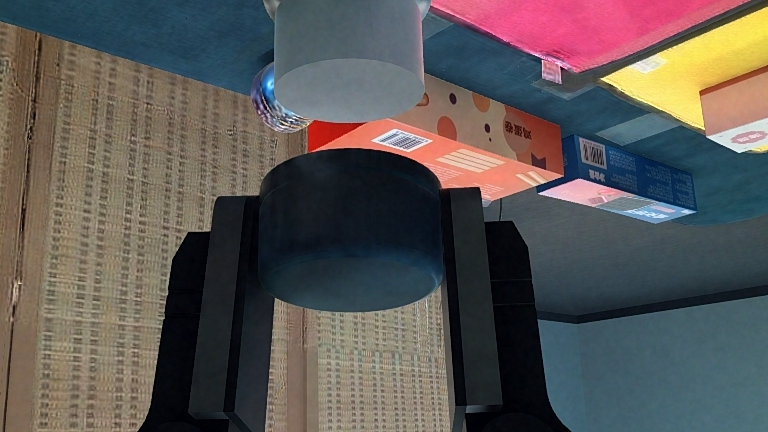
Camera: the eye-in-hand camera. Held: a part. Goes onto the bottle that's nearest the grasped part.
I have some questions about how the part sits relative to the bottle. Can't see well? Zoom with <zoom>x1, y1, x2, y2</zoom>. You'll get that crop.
<zoom>200, 0, 610, 410</zoom>
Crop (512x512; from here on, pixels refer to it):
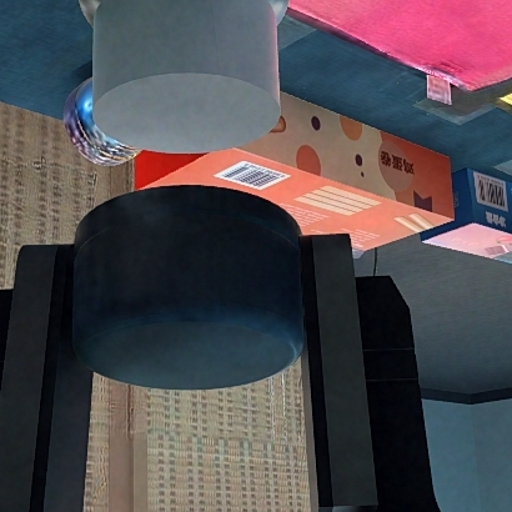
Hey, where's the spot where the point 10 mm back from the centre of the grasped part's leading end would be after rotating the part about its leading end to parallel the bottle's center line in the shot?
(190, 308)
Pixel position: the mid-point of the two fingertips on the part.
(190, 310)
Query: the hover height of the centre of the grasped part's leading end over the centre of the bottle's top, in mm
17.8
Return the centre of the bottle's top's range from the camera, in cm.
13.7 cm
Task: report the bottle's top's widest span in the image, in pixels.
187
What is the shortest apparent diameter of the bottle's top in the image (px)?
82
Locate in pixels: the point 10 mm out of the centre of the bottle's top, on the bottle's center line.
(187, 183)
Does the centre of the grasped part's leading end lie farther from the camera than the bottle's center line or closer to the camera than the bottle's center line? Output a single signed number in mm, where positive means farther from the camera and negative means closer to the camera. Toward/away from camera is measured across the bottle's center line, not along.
1.8
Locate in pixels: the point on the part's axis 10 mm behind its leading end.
(189, 305)
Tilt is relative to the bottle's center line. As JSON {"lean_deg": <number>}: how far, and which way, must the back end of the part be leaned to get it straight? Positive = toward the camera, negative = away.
{"lean_deg": -9}
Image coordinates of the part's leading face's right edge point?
(302, 239)
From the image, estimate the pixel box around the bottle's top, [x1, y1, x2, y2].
[93, 73, 280, 155]
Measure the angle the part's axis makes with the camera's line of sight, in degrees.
63
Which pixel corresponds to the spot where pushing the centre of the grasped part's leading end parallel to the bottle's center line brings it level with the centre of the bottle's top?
(187, 123)
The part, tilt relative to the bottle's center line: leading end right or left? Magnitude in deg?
1° right
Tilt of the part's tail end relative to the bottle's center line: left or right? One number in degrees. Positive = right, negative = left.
-1
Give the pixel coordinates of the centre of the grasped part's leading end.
(189, 239)
